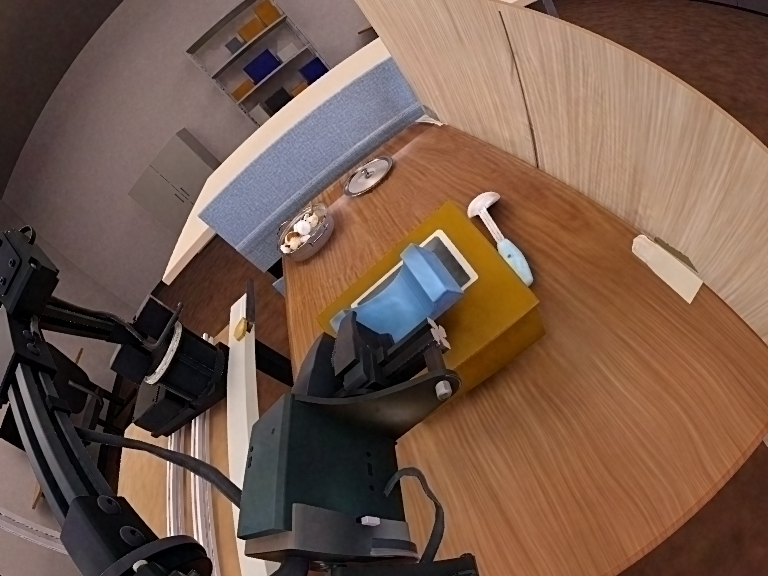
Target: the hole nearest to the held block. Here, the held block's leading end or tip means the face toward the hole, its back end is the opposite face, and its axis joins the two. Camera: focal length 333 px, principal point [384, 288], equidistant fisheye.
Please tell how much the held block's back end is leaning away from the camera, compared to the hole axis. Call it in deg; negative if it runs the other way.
+5
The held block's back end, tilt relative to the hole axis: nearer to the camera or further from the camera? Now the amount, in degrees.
Further, 5°
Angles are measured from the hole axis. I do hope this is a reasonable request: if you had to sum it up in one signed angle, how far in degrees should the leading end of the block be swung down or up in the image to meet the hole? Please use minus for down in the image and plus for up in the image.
-5°
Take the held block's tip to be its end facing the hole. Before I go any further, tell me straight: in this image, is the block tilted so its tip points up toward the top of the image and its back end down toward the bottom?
Yes
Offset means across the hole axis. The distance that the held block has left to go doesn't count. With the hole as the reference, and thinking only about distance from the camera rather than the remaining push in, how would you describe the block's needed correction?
Further from the camera
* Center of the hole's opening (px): [411, 292]
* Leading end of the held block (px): [408, 309]
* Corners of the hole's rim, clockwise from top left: [355, 305], [436, 234], [473, 277], [385, 348]
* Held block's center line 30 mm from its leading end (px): [385, 308]
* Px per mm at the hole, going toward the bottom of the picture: 1.7
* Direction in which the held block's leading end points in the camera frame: [0.44, 0.07, 0.89]
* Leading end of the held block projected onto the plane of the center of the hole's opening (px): [414, 310]
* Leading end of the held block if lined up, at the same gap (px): [405, 289]
